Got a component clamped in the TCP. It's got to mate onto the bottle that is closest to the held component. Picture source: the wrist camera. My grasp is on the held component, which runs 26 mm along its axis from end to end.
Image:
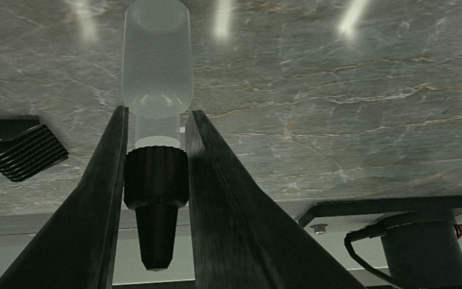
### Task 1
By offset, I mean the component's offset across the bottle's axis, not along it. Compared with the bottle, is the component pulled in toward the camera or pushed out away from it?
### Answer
Pulled in
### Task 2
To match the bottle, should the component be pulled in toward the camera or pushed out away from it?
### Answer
Pushed out
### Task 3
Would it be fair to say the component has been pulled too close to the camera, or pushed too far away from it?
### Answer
pulled
